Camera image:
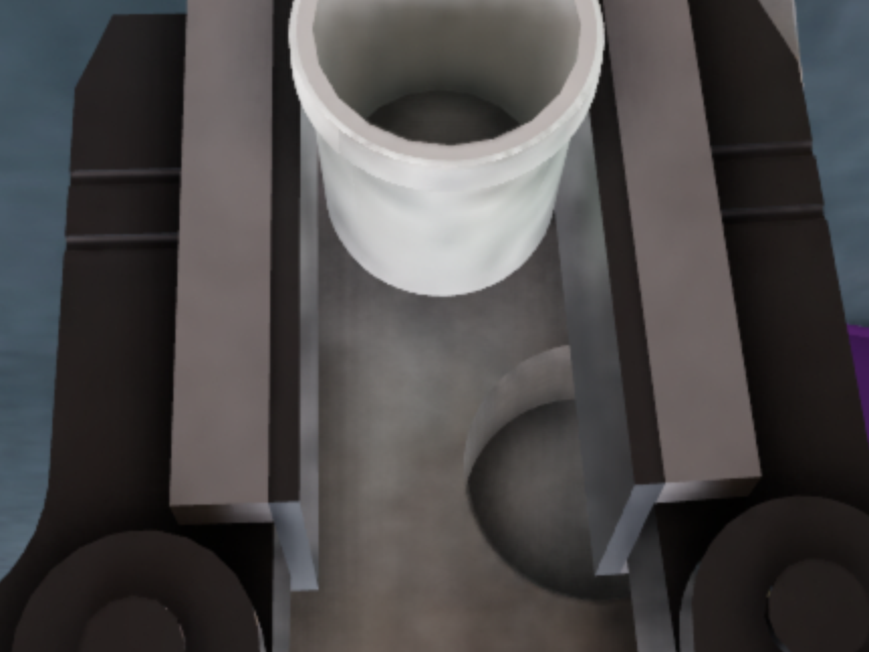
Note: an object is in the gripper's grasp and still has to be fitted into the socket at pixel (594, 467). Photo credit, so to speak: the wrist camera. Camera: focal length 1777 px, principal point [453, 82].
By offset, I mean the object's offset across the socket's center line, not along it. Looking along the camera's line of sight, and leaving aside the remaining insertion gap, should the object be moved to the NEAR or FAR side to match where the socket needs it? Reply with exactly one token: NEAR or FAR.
NEAR
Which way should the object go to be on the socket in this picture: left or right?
right
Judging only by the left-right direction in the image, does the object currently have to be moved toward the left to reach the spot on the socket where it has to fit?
No
